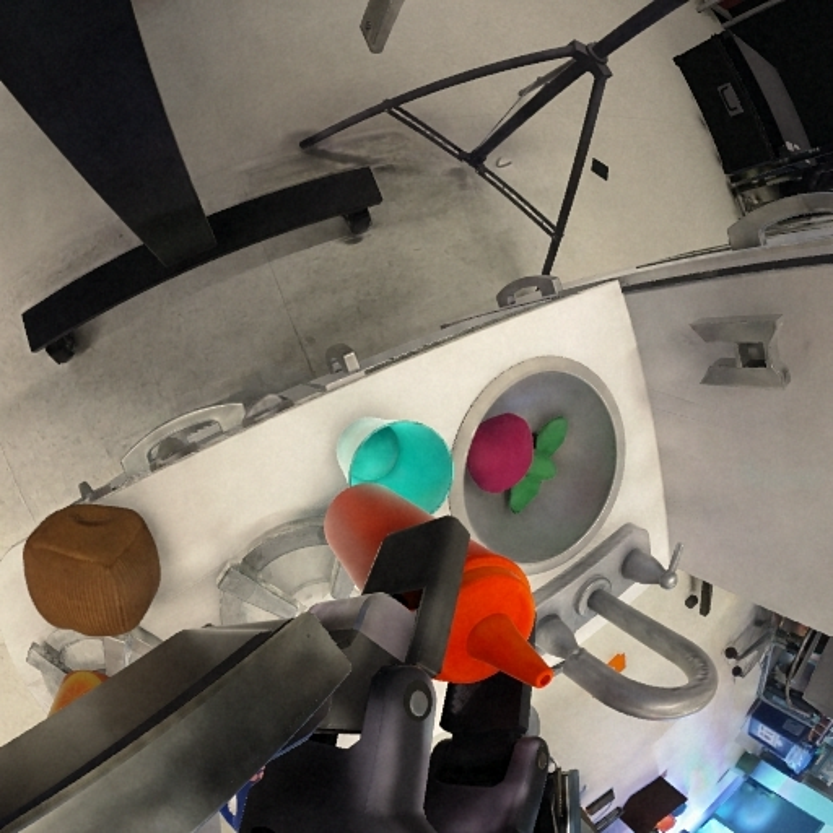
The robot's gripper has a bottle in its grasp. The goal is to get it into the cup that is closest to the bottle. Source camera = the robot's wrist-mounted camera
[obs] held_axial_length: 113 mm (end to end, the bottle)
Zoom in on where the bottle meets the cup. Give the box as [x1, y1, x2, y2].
[160, 380, 570, 790]
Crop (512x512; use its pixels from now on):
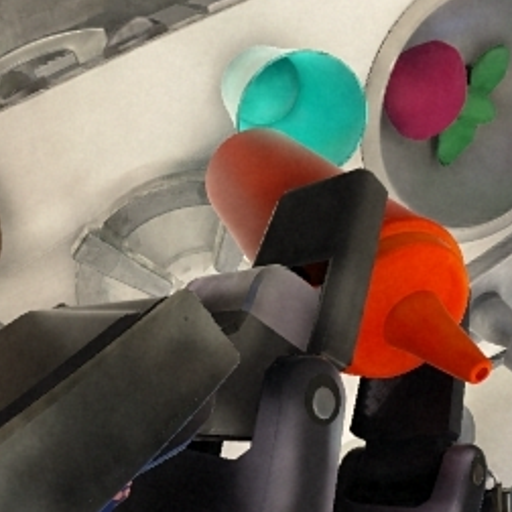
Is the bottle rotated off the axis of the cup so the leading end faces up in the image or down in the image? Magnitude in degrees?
3° down
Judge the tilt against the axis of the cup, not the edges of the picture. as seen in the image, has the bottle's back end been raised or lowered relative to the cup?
it's been raised.
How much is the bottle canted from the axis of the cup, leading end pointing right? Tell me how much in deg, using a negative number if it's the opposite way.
-4
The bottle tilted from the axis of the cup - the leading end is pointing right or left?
Left
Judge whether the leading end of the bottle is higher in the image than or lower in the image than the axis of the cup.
Lower
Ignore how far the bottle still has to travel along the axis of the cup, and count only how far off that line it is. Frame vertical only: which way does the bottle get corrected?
Toward the top
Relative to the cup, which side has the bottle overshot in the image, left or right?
Left
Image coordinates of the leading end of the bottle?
[257, 178]
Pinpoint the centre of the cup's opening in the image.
[304, 118]
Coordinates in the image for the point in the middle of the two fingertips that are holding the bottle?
[381, 242]
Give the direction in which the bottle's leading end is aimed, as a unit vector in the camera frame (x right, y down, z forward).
[-0.40, -0.04, 0.91]
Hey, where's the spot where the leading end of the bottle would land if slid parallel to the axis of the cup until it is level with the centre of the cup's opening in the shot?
[252, 171]
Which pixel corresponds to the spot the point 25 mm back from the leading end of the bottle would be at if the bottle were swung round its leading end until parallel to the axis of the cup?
[276, 207]
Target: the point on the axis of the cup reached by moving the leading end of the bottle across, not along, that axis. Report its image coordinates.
[311, 123]
